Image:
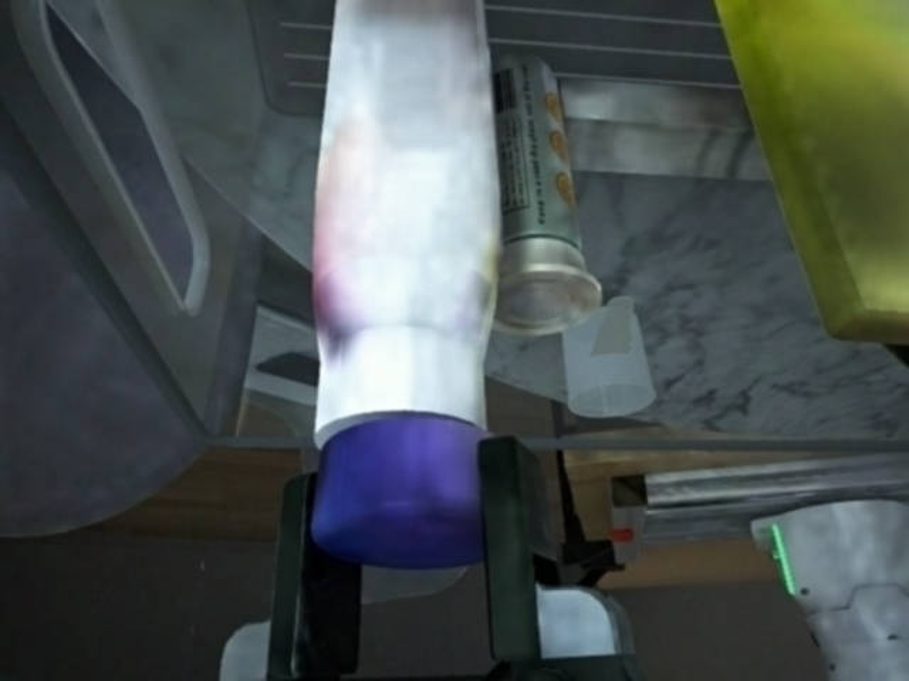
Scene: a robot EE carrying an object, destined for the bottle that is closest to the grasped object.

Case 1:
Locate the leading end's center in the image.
(416, 458)

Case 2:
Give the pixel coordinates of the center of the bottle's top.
(401, 442)

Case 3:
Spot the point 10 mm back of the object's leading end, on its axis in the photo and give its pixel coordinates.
(414, 504)

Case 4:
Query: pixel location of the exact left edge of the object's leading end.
(320, 455)

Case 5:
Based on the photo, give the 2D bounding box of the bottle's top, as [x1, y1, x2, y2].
[314, 410, 486, 468]

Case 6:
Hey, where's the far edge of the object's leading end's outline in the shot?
(414, 492)

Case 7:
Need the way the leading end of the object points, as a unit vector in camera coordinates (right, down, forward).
[0.00, -0.83, 0.56]

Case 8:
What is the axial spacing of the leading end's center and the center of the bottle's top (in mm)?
3

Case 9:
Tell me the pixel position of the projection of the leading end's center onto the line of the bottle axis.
(401, 457)

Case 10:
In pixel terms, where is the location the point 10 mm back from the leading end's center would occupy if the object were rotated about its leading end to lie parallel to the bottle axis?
(416, 506)

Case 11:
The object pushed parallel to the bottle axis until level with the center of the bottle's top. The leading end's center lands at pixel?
(416, 443)

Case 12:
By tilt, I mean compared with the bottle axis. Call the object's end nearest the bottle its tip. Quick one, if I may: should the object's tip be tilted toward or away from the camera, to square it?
Toward

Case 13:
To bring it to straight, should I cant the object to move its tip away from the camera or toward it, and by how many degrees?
Tip toward the camera, 5°

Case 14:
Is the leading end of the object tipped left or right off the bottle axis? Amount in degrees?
2 degrees right

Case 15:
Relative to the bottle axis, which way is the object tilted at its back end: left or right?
left

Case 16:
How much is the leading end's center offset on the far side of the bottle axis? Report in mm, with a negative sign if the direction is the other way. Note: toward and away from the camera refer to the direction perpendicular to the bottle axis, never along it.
1
